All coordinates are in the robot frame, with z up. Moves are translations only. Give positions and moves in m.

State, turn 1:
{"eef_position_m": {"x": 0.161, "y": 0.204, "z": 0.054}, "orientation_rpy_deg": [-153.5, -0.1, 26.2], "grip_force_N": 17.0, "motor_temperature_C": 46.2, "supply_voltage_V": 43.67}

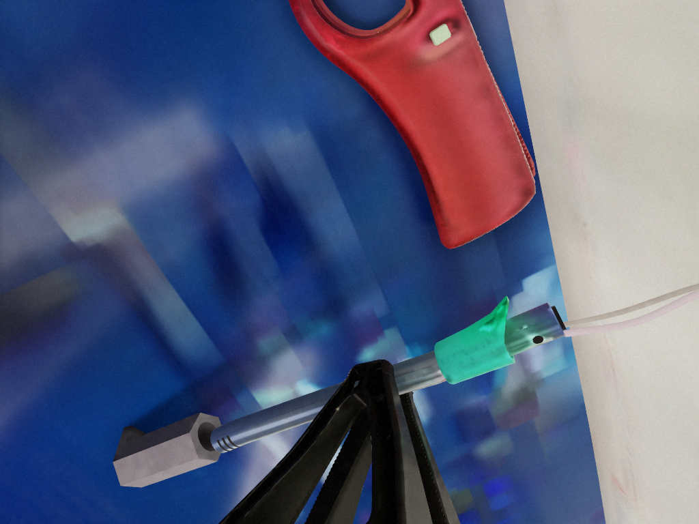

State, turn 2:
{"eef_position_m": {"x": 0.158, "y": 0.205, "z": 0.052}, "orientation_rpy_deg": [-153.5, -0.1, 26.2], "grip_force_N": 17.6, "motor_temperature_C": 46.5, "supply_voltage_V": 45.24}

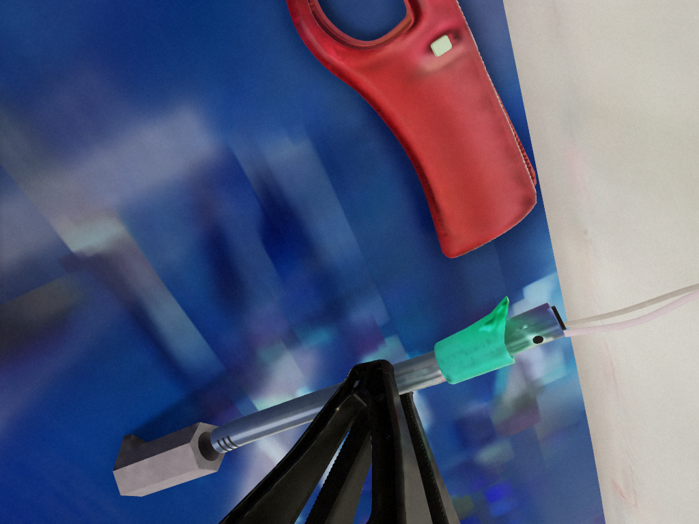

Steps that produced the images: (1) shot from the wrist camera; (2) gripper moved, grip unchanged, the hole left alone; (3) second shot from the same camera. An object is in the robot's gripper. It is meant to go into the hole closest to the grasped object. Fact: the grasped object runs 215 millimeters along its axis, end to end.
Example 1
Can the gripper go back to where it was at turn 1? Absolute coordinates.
{"x": 0.161, "y": 0.204, "z": 0.054}
